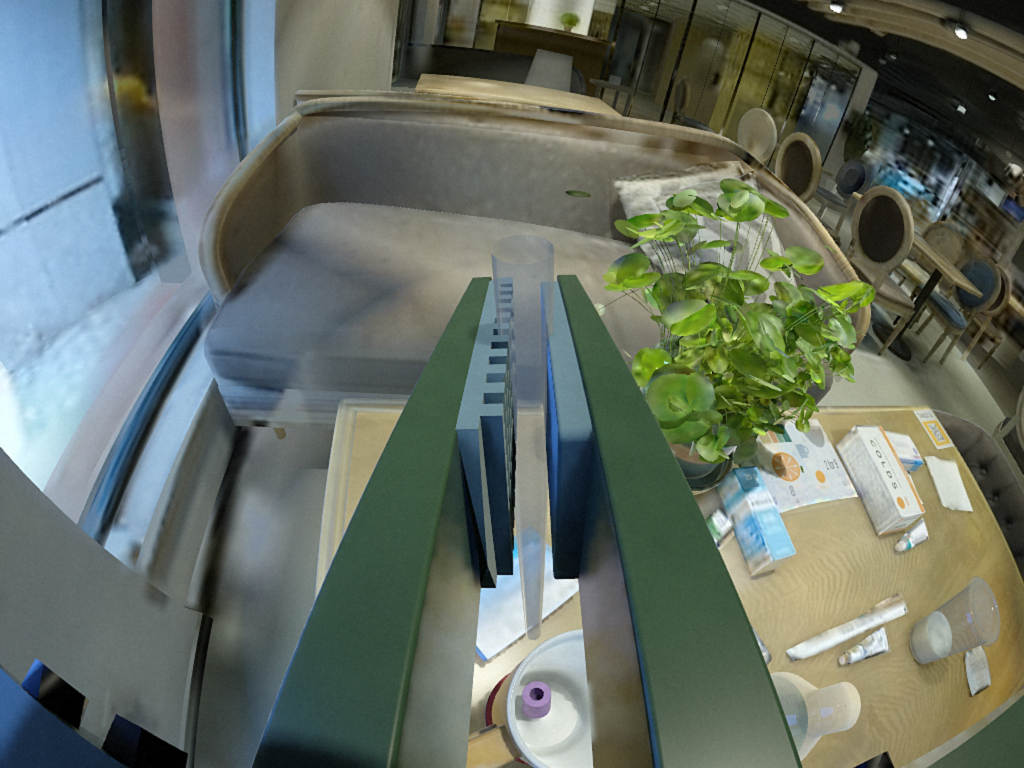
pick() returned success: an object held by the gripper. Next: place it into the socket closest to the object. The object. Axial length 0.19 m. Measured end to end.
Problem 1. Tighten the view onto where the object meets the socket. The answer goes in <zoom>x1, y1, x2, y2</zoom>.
<zoom>460, 550, 630, 720</zoom>
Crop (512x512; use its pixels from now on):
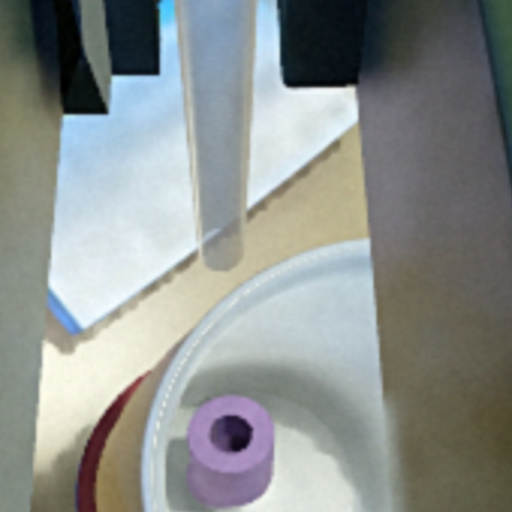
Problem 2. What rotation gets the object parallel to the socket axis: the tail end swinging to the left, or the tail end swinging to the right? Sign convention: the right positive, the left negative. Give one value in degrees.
0
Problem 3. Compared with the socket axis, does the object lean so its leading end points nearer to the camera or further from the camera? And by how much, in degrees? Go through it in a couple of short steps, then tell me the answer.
If it were straight, the object would be seen about 23° from end-on
It's seen about 12° from end-on
Its tail end leans 23 - 12 = 11° nearer to the camera, so its leading end points further from the camera
=> Further, 11°
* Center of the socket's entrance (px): (230, 433)
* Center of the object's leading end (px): (221, 250)
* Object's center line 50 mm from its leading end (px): (219, 168)
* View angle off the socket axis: 16°
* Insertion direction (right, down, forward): [0.06, 0.82, 0.56]
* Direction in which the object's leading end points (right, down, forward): [0.05, 0.69, 0.72]
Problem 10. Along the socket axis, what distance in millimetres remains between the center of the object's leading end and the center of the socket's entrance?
Unclear at this size: roughly 90 to 123 mm. A closer look would help.
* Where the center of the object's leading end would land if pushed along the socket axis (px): (231, 433)
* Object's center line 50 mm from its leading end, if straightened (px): (212, 96)
